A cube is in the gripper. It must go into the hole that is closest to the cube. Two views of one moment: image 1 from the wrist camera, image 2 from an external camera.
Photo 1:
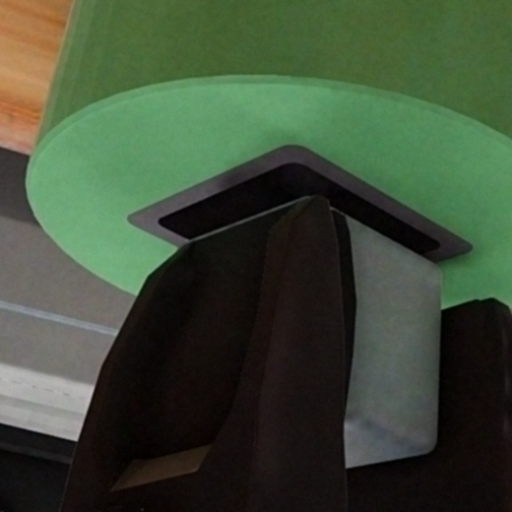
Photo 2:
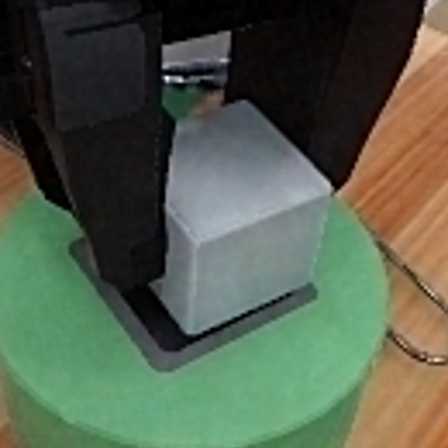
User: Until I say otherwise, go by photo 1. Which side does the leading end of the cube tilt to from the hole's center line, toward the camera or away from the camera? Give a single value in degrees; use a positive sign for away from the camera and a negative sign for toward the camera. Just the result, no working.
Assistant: -1
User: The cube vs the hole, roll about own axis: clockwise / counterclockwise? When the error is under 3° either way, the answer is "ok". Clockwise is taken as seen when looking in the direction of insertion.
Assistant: ok
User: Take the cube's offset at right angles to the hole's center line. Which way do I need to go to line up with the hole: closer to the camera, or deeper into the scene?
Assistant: Closer to the camera.
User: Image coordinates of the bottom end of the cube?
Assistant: (309, 252)
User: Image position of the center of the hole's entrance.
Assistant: (297, 233)
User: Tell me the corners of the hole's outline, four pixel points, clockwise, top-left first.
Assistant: (151, 221), (295, 159), (446, 246), (299, 294)
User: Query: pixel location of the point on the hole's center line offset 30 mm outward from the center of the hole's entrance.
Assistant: (271, 482)
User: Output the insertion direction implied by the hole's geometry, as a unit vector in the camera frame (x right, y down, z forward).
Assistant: [0.10, -0.79, 0.61]
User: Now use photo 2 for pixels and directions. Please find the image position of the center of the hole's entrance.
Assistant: (193, 269)
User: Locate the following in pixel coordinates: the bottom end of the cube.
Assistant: (213, 263)
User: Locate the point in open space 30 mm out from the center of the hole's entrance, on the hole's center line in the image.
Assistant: (201, 132)
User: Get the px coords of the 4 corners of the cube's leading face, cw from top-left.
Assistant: (112, 240), (235, 195), (313, 285), (187, 343)
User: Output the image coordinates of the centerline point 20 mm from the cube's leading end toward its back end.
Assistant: (223, 176)
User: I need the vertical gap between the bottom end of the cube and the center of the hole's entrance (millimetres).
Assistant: 1 mm
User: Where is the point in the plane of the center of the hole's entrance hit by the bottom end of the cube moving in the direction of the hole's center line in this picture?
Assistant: (213, 267)
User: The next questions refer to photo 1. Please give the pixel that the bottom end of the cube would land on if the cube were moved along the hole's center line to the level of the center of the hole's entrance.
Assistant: (309, 245)
